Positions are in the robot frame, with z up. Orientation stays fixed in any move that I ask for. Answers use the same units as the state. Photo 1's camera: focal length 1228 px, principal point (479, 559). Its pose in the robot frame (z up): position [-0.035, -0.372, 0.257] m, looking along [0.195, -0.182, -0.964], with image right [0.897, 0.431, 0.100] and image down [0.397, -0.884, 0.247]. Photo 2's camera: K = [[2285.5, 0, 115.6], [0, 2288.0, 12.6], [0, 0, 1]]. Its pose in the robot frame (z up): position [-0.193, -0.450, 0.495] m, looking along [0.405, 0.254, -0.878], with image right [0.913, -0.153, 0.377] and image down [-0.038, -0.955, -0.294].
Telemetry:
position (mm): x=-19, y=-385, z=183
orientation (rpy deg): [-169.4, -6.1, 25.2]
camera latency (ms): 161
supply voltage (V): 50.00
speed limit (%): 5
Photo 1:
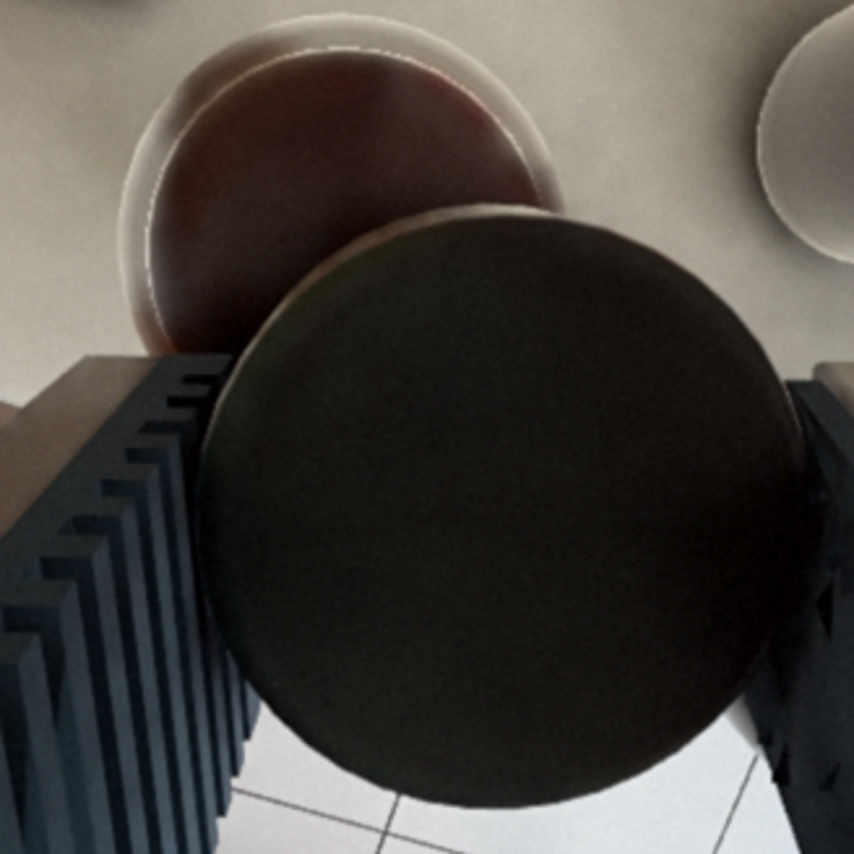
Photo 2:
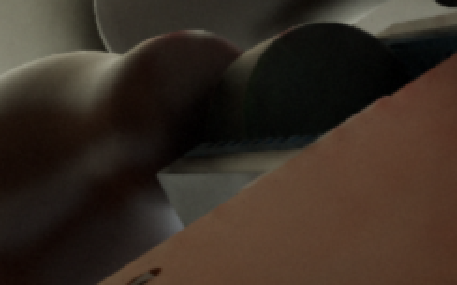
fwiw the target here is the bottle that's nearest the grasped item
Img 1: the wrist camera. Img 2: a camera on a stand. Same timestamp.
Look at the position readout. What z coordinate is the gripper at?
183 mm

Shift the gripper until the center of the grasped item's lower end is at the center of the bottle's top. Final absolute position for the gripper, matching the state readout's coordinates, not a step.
x=-31, y=-377, z=180
